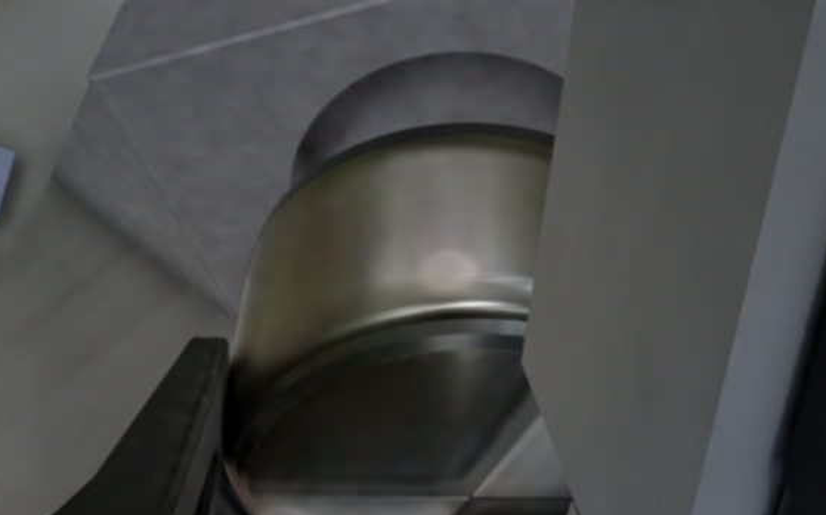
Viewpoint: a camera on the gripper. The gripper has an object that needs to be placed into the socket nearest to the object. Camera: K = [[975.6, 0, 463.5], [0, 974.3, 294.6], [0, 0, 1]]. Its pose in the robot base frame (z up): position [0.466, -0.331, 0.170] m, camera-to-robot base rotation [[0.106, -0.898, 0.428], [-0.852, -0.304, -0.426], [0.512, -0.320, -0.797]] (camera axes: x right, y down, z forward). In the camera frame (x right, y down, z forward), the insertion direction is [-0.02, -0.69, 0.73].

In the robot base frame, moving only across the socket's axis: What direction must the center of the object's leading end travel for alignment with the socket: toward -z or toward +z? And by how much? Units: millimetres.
12.8 mm -z
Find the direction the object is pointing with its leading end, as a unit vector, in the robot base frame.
[0.94, -0.07, -0.34]
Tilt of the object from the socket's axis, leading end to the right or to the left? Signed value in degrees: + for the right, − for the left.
0
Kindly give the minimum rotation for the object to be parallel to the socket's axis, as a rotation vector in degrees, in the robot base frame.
[0, 2, -1]
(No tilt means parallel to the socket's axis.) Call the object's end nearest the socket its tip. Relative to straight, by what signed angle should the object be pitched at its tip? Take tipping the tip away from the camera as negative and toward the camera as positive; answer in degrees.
-2°
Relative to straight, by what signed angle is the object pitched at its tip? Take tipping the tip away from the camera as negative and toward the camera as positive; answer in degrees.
+2°
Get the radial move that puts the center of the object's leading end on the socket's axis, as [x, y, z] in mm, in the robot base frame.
[-5.9, -8.5, -12.8]
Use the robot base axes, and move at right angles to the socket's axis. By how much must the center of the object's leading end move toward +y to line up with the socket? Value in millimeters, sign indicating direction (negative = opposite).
-8.5
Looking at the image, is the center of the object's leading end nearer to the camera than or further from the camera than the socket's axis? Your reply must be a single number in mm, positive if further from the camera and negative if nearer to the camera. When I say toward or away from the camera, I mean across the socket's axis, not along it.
-16.5
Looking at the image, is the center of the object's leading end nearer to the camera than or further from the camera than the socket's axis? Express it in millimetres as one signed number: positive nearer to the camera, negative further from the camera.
16.5
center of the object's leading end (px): (465, 298)
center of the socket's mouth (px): (460, 203)
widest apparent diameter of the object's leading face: 432 px
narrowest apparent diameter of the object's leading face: 303 px
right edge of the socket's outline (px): (629, 197)
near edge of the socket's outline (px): (455, 51)
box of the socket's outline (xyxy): [290, 51, 629, 322]
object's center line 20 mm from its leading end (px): (468, 393)
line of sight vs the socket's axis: 38°
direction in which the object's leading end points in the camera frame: [-0.02, -0.71, 0.70]
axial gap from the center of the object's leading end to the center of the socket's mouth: 46.6 mm
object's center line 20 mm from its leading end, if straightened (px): (468, 390)
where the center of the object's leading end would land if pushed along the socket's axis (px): (459, 138)
